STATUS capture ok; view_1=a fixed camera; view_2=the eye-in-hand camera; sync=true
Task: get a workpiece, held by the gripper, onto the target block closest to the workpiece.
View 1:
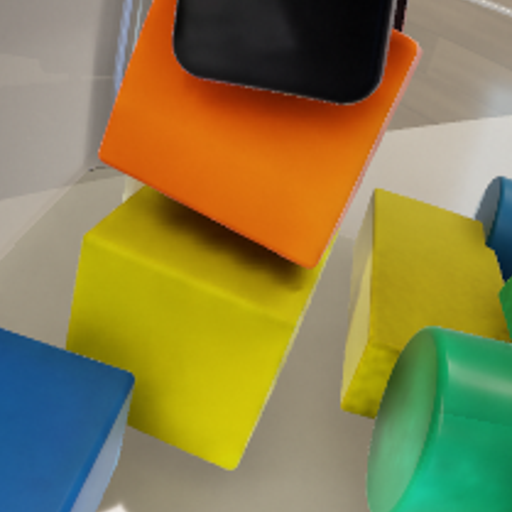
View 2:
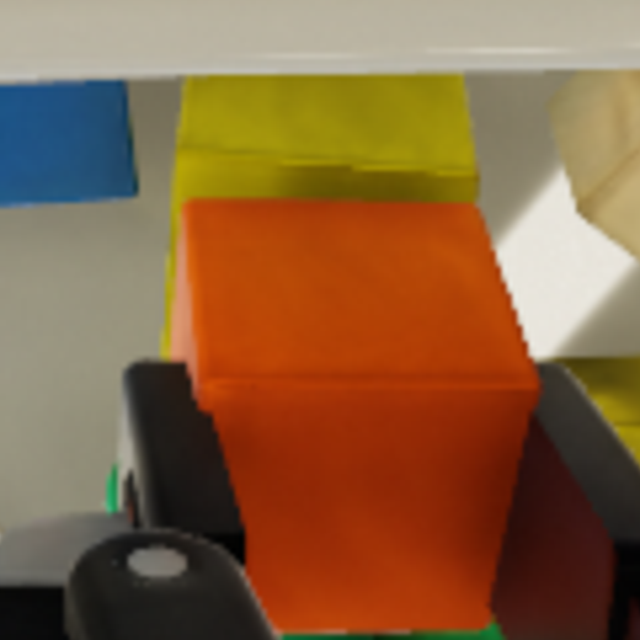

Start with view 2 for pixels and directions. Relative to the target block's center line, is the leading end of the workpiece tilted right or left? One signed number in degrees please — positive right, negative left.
-9

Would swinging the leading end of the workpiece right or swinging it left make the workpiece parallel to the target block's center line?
right

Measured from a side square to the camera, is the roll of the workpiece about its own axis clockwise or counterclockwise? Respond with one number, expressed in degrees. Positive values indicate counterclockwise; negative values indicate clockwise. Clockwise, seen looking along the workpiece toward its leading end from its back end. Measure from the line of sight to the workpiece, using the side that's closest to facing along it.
-17

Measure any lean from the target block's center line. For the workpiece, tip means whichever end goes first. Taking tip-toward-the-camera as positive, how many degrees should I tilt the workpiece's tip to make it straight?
-8 degrees

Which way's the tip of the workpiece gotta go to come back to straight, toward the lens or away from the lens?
Away

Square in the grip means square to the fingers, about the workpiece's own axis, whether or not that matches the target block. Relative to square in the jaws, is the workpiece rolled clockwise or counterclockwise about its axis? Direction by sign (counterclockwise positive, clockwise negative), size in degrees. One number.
0

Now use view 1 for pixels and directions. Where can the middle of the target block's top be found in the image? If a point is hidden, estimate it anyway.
(225, 224)

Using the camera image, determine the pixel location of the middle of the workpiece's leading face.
(233, 190)

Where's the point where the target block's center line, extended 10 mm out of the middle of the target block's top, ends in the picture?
(241, 161)

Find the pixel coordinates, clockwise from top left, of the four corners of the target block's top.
(79, 232), (174, 157), (344, 219), (296, 319)

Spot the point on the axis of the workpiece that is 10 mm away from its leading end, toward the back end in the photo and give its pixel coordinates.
(262, 125)

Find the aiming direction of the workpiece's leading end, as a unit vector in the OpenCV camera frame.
[-0.40, 0.83, 0.40]

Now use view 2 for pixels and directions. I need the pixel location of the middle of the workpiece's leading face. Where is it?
(314, 320)

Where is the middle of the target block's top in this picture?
(314, 294)

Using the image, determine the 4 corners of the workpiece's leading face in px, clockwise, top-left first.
(180, 193), (481, 194), (435, 437), (160, 436)

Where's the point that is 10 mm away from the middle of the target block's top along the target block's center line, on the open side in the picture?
(314, 343)

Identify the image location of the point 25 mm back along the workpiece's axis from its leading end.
(357, 491)

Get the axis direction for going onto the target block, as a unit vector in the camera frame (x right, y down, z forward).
[0.14, -0.44, 0.89]

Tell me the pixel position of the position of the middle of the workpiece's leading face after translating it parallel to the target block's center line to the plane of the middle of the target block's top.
(314, 294)

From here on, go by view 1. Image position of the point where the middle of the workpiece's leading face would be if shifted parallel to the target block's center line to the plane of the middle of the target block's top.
(225, 224)

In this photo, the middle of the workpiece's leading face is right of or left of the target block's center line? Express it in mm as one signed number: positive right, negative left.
0.0
